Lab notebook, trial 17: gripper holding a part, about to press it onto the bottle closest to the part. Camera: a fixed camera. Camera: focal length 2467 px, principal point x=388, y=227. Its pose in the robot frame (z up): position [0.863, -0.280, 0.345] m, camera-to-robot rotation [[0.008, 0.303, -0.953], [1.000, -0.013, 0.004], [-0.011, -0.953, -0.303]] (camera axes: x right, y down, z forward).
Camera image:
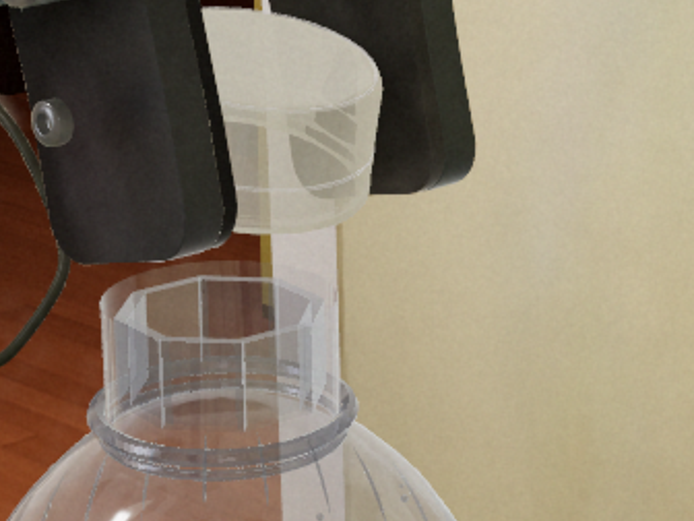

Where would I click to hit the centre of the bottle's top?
x=219, y=308
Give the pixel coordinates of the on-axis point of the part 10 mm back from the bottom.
x=251, y=85
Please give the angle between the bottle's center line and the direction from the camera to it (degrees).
71
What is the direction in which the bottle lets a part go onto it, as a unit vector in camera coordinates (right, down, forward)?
[0.01, 0.95, 0.30]
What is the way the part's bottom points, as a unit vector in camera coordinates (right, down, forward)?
[-0.16, 0.88, 0.44]
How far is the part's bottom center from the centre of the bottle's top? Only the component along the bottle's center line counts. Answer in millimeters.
13.2 mm
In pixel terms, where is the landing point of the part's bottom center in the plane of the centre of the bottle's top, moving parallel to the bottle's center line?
x=242, y=291
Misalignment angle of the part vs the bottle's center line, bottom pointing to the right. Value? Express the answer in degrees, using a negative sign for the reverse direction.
-9
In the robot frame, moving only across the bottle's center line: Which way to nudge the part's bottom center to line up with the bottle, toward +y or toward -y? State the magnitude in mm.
2.1 mm -y
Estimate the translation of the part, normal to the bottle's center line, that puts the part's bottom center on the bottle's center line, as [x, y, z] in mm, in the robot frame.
[5.2, -2.1, 0.0]
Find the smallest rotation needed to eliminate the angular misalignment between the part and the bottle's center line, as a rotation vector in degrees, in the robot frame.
[10, -9, 0]
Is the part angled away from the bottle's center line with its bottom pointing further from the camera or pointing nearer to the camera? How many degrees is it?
10° further
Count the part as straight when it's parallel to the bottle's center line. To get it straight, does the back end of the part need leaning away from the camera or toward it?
Away from the camera
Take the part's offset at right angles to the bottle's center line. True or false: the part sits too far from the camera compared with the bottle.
True
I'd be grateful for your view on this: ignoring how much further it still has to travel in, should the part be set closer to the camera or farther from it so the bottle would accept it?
closer
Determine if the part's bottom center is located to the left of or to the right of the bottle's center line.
Right
